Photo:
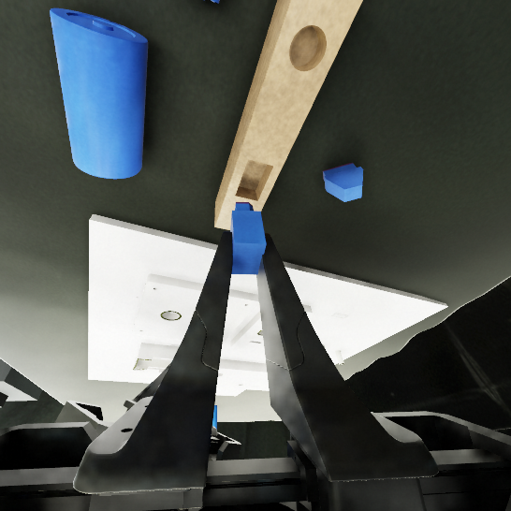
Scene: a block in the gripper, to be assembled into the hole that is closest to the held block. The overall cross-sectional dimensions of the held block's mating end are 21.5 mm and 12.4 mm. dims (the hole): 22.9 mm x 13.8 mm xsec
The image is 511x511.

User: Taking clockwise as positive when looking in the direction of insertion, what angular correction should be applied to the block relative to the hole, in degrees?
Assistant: 13°

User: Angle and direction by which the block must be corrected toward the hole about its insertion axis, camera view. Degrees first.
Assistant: 13° clockwise

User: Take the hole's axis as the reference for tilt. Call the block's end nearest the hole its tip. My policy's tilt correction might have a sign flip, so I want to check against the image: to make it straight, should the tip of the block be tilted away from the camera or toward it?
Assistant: The tip should be tilted away from the camera.

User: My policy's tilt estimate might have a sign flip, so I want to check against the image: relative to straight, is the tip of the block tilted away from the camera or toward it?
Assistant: The tip is tilted toward the camera.

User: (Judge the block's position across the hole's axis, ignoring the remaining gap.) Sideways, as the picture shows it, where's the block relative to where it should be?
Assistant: Too far left

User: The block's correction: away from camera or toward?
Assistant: Toward the camera.

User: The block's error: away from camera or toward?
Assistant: Away from the camera.

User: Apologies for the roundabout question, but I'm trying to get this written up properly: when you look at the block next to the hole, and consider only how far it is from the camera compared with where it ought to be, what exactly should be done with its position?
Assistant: Move it closer to the camera
